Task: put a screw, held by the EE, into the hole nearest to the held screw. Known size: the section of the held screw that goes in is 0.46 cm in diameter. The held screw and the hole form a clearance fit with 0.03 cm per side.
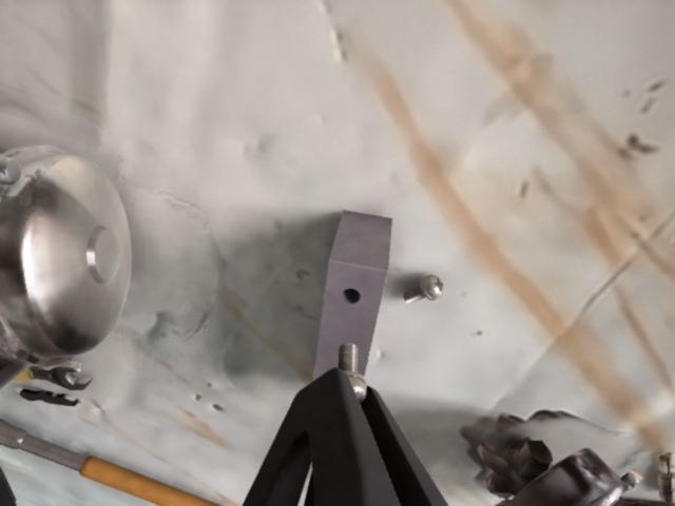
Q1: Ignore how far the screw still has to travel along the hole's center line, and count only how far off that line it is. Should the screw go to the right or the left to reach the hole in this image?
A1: The left
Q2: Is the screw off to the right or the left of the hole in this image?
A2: The right
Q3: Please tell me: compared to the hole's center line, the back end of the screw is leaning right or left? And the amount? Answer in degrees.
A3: 7 degrees right
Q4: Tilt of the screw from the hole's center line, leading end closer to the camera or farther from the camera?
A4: Closer
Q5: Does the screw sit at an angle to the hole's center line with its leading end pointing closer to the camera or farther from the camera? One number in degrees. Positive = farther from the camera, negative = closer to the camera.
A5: -7
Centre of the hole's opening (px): (351, 296)
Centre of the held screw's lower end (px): (348, 347)
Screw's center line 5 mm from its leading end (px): (348, 364)
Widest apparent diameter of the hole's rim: 19 px
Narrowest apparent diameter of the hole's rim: 15 px
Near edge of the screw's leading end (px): (349, 341)
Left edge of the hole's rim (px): (341, 294)
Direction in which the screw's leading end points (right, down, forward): [0.04, -0.63, 0.77]
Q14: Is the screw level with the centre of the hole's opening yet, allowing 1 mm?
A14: No
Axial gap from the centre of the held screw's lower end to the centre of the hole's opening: 20.5 mm
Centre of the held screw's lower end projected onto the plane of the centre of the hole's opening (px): (356, 297)
